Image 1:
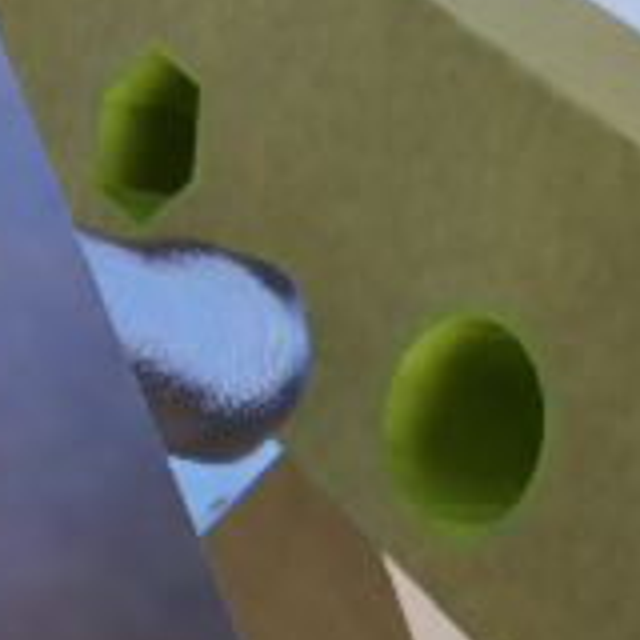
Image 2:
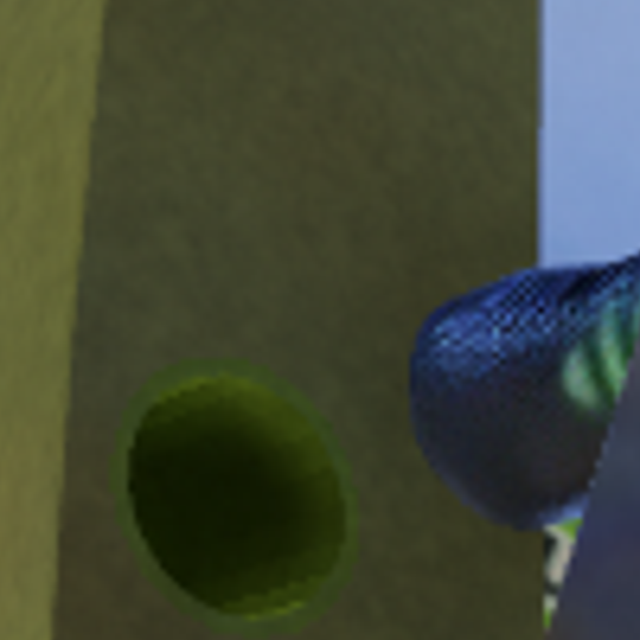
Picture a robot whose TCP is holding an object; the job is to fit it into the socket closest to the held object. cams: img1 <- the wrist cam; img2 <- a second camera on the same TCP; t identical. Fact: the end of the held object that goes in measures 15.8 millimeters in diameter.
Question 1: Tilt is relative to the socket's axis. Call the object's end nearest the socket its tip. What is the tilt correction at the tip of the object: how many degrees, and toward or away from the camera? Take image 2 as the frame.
8° away from the camera
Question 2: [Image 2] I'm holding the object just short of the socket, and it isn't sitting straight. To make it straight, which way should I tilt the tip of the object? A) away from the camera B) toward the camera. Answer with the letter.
A
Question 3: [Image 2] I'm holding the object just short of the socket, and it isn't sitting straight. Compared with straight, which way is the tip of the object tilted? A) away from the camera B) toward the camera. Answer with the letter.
B
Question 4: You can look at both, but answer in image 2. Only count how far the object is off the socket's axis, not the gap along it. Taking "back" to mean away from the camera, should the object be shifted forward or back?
forward
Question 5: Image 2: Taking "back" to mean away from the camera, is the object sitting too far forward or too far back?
too far back
